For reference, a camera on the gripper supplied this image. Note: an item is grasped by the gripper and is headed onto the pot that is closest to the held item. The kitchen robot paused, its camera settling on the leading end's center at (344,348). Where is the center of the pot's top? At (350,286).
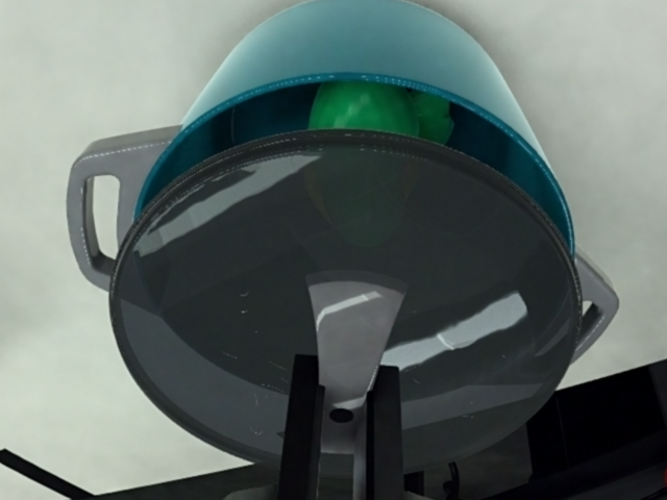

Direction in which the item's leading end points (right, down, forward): [0.04, -0.76, 0.64]
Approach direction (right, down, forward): [0.07, -0.81, 0.59]
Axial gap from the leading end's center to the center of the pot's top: 16.2 mm
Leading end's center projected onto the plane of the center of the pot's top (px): (347,299)
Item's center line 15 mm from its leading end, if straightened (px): (340,401)
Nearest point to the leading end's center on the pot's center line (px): (347,336)
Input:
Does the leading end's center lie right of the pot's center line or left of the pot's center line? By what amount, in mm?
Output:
Left, 0.5 mm
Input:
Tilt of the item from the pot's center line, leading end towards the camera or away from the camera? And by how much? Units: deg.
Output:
Away, 4°
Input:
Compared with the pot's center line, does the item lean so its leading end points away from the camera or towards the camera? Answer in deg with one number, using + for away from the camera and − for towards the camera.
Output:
4
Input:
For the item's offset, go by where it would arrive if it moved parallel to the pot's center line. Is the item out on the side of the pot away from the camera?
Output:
Yes
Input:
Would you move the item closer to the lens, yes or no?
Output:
Yes
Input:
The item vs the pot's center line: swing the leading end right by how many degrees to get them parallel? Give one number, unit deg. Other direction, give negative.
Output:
1
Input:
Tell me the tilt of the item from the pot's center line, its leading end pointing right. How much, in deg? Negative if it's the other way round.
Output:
-1
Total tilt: 4°
